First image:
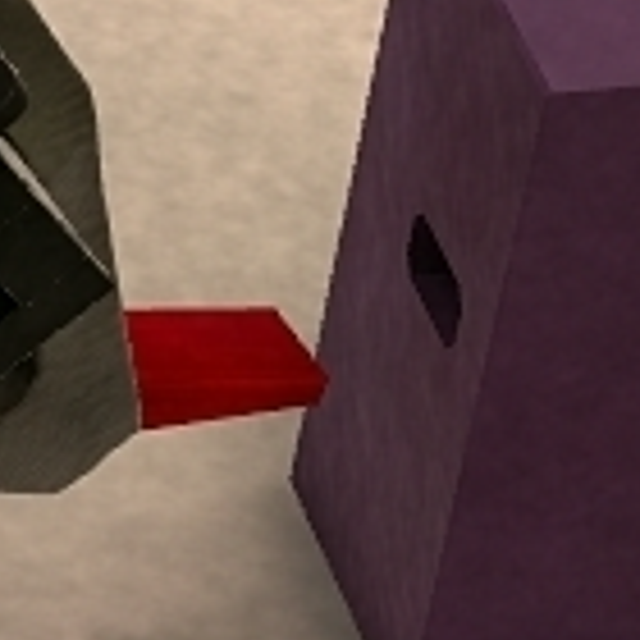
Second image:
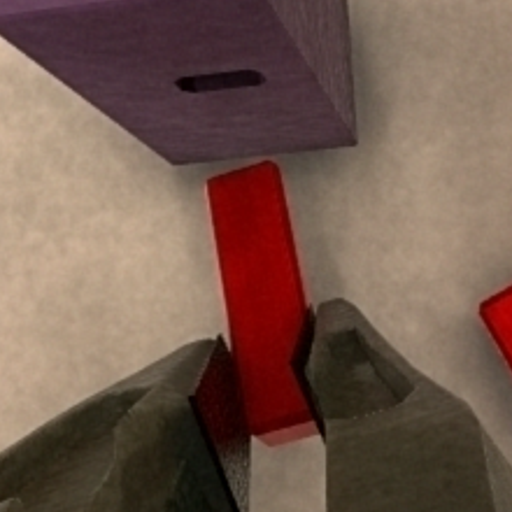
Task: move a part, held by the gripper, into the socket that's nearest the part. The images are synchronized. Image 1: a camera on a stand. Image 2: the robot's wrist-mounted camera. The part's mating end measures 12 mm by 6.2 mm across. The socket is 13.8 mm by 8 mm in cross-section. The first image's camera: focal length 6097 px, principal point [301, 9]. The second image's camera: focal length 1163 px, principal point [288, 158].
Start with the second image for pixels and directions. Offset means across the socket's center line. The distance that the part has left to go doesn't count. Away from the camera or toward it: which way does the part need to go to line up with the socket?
toward
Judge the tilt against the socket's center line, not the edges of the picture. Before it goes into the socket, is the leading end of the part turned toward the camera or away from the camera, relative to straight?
away
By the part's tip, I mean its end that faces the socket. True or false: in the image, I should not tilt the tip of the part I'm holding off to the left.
True
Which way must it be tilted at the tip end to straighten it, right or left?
right
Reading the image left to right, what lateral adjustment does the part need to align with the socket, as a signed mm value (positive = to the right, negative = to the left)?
-3 mm
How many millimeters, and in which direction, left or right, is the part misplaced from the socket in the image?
3 mm, right
